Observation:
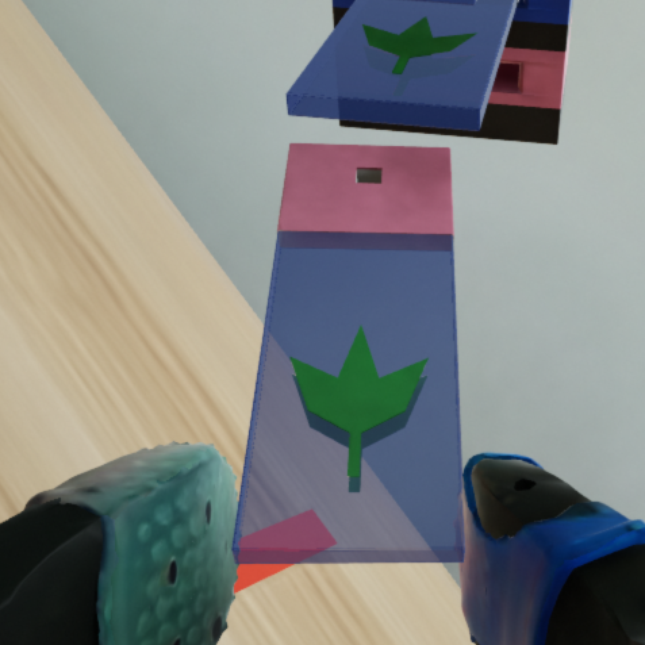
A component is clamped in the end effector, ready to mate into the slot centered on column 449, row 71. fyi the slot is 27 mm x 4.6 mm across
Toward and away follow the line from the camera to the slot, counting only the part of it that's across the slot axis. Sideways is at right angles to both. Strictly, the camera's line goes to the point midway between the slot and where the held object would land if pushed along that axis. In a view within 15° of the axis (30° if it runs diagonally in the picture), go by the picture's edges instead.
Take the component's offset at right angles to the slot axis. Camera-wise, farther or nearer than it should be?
Farther

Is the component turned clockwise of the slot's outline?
Yes.

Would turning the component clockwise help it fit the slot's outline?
No.

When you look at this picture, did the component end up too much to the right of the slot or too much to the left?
left

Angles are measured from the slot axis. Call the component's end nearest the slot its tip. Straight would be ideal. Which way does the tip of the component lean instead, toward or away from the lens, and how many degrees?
Toward the lens, 5°

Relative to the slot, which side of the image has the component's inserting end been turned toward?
Left
